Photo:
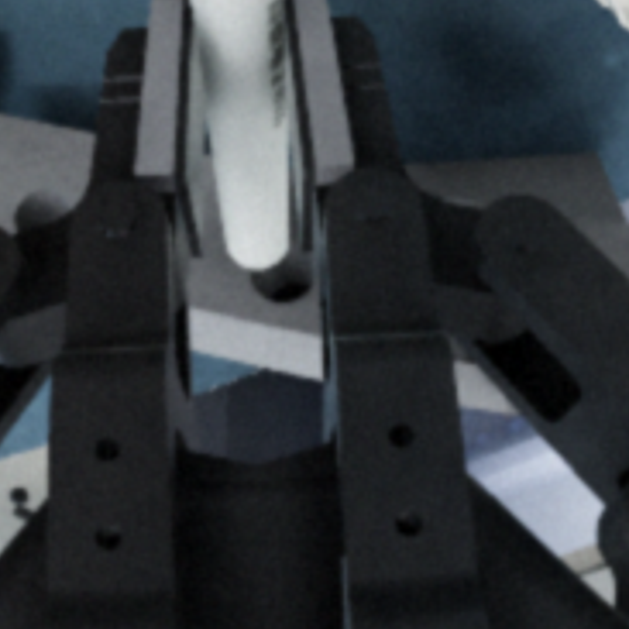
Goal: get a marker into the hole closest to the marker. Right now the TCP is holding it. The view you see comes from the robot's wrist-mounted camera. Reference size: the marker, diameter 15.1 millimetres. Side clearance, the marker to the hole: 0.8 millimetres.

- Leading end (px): x=257, y=242
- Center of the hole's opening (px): x=283, y=271
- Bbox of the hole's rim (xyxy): [249, 240, 316, 302]
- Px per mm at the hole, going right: 4.0
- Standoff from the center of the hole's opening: 10 mm
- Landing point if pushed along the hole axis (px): x=262, y=257
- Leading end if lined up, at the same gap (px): x=278, y=256
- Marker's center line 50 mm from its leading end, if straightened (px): x=220, y=136
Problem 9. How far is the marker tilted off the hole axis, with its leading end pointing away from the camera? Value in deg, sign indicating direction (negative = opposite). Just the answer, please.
-1
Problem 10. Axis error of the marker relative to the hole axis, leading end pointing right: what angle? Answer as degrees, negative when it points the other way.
-7
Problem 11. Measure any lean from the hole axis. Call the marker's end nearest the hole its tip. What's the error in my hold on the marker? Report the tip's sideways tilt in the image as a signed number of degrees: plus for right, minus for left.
-7°
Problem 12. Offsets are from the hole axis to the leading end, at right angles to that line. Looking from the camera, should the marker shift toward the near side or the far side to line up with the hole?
Near side
